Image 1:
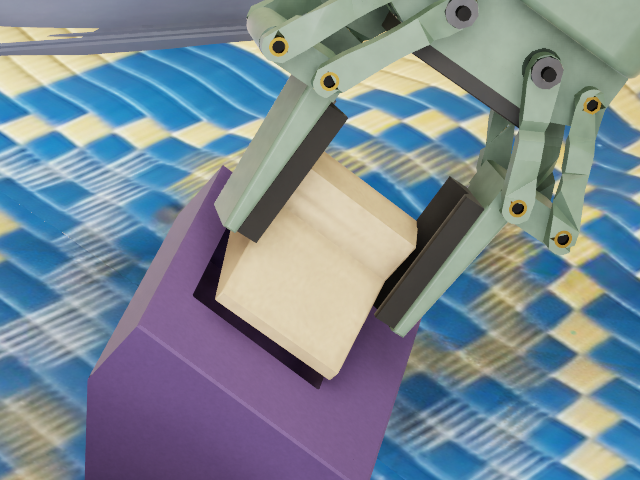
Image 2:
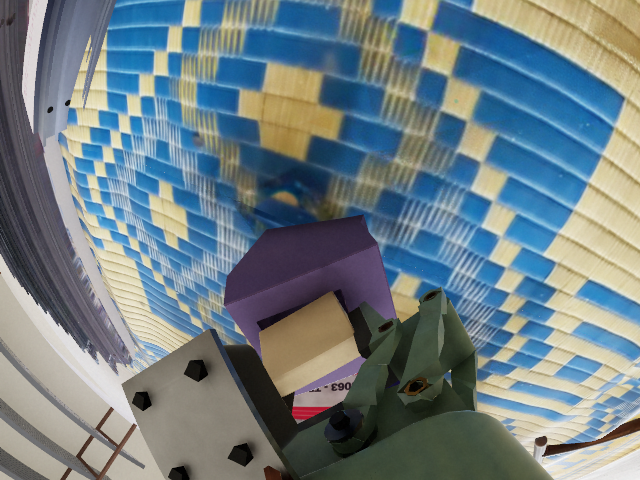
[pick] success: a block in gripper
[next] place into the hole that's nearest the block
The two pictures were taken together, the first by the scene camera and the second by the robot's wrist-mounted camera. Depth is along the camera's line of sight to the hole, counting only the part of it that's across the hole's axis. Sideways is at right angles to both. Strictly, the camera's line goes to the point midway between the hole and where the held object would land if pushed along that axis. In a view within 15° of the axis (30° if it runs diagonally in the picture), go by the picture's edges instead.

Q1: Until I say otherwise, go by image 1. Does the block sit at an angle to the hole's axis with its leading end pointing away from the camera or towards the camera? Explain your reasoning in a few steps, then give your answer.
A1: Leading end at (281, 294)
30 mm back along its center line: (340, 241)
If it were straight, that would be at (335, 239)
The difference has a component of 3.1 px away from the camera
At about 1.72 px/mm, that's 3.1 / 1.72 = 1.8 mm
Its tail end leans asin(1.8 / 30) = 3° that way, so its leading end points towards the camera
So: towards

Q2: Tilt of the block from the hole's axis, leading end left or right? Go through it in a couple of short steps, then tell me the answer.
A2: Leading end at (281, 294)
30 mm back along its center line: (340, 241)
If it were straight, that would be at (335, 239)
The difference has a component of 4.9 px right
At about 3.13 px/mm, that's 4.9 / 3.13 = 1.6 mm
Its tail end leans asin(1.6 / 30) = 3° that way, so its leading end points left
So: left

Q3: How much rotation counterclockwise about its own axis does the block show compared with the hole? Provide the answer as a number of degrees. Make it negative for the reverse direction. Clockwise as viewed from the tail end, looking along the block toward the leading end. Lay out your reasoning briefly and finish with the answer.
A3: Across its leading end, its midline runs from (224, 253) to (337, 333)
Matched to the hole, that would run from (226, 247) to (335, 339)
So it's rolled about 8° counterclockwise
So: 8

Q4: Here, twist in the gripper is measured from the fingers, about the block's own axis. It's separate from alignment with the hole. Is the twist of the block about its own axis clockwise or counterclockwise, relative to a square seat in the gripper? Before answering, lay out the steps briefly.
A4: Across its leading end, its midline runs from (224, 253) to (337, 333)
Square in the fingers, that would run from (223, 256) to (337, 330)
So it's rolled about 4° clockwise
So: clockwise
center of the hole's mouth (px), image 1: (275, 298)
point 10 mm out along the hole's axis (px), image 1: (293, 280)
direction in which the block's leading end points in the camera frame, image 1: [-0.64, 0.58, 0.50]
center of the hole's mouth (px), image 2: (313, 335)
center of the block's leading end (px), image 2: (314, 338)
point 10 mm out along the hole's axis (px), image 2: (316, 347)
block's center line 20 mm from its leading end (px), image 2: (323, 361)
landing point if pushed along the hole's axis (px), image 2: (313, 335)
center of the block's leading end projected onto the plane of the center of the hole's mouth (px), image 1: (276, 298)
